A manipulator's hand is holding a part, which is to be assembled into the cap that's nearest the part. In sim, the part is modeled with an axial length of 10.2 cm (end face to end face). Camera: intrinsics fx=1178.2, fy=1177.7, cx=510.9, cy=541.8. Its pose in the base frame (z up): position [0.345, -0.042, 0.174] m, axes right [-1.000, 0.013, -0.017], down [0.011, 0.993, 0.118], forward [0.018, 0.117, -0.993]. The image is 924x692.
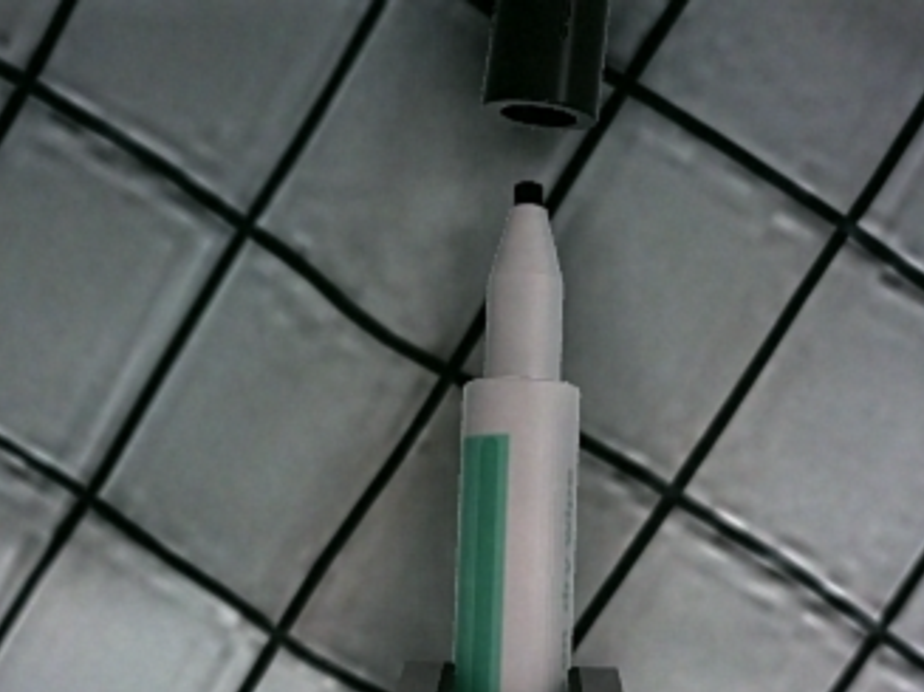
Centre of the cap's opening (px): (538, 116)
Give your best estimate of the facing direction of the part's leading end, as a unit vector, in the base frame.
[-0.05, -0.98, -0.18]
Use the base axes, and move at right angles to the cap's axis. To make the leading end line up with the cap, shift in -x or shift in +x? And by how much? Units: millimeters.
-x, 0.1 mm
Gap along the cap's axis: 9.6 mm
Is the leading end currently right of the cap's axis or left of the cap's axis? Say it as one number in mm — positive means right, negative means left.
-0.2
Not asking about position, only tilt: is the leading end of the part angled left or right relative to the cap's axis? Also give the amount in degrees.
Left, 5°
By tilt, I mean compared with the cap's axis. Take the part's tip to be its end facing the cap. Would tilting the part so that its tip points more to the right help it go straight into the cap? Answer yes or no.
yes
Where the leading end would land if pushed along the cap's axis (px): (538, 112)
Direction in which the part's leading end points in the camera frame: [0.04, -1.00, 0.06]
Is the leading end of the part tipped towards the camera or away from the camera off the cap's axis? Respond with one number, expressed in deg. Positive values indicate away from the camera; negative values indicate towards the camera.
11
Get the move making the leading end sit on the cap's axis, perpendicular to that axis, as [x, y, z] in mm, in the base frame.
[-0.1, 0.0, -1.9]
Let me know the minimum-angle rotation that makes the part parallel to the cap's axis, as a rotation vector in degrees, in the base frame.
[-10, 1, -5]
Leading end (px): (528, 186)
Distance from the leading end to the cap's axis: 1.9 mm
